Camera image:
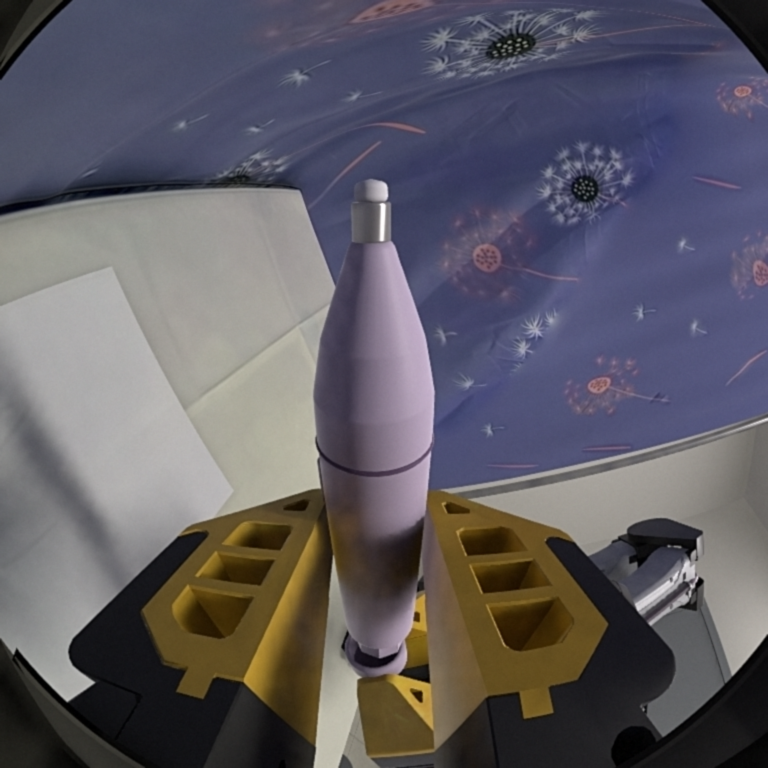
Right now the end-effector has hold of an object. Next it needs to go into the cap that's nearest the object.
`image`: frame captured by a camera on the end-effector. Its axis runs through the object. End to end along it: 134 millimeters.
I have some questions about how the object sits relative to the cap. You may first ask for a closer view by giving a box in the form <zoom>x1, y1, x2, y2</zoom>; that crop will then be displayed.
<zoom>310, 520, 480, 690</zoom>
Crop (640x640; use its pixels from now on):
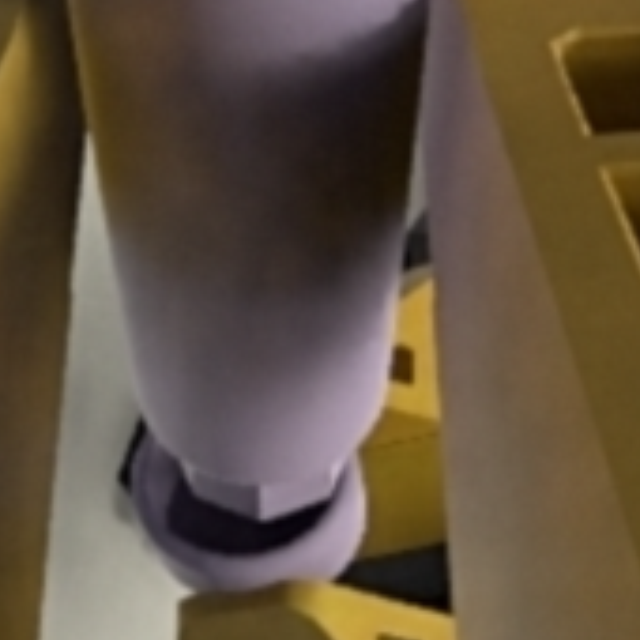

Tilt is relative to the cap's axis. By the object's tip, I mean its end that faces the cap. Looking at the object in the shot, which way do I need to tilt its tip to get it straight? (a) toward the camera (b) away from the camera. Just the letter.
a

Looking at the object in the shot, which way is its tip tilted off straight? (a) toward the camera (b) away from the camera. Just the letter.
b

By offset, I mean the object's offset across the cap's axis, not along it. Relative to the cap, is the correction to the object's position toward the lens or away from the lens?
Toward the lens

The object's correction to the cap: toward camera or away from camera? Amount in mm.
Toward camera, 1.8 mm.

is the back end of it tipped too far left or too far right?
right

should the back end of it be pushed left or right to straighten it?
left
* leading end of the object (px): x=263, y=440
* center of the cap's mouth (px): x=242, y=471
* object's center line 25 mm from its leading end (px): x=259, y=320
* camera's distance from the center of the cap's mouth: 14.6 cm
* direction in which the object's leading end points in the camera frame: [0.00, 0.88, 0.48]
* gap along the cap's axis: 1.8 mm
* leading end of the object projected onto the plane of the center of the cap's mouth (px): x=265, y=448
